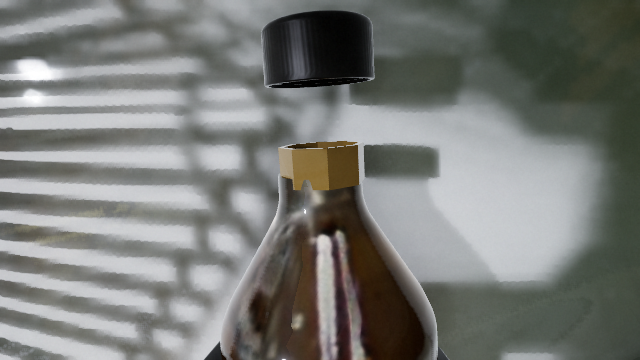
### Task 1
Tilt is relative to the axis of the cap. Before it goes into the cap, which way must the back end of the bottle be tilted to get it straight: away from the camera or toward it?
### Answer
The back end must be tilted 2° away from the camera.
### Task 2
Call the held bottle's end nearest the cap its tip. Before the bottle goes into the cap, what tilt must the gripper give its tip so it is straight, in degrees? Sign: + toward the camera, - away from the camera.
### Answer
+2°
